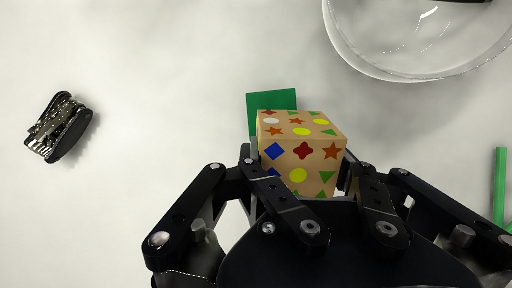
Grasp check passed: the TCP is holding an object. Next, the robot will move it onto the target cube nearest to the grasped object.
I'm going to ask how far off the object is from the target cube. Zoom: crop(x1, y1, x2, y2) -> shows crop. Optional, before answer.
crop(190, 60, 350, 220)
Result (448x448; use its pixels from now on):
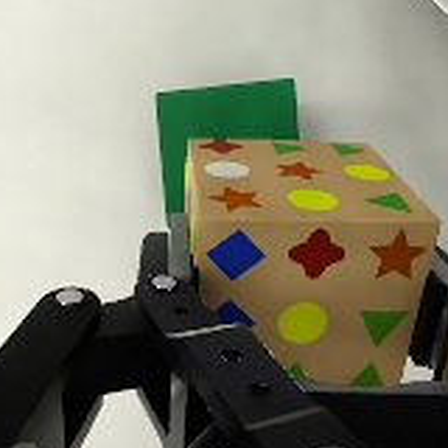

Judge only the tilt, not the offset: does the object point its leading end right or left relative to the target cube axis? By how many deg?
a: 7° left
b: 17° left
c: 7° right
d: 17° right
a

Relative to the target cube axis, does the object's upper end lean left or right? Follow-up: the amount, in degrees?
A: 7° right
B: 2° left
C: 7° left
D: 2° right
A

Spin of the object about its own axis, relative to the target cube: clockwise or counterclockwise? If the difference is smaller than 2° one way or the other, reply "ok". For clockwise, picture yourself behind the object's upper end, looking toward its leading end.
Clockwise

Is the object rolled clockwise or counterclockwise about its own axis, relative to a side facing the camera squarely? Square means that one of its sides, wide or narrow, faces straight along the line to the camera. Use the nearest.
Clockwise

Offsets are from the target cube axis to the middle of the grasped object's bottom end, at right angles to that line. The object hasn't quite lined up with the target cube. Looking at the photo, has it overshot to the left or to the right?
It has overshot to the right.

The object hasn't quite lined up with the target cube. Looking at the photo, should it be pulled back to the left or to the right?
It should be pulled back to the left.

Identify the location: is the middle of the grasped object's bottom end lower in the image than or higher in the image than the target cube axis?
Lower

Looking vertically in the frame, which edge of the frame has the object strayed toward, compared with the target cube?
The bottom edge

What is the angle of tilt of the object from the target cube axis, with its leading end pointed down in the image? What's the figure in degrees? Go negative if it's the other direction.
-23

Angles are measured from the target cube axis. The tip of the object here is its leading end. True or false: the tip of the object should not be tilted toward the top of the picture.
True
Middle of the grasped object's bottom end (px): (269,219)
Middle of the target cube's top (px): (229,155)
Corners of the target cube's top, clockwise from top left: (153,91), (295,75), (306,219), (166,230)
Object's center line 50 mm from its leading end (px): (300,310)
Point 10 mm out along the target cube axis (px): (228,153)
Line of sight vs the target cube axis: 4°
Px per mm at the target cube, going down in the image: 2.9
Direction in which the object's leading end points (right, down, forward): [-0.02, -0.46, 0.89]
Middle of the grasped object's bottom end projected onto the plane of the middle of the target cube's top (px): (268,216)
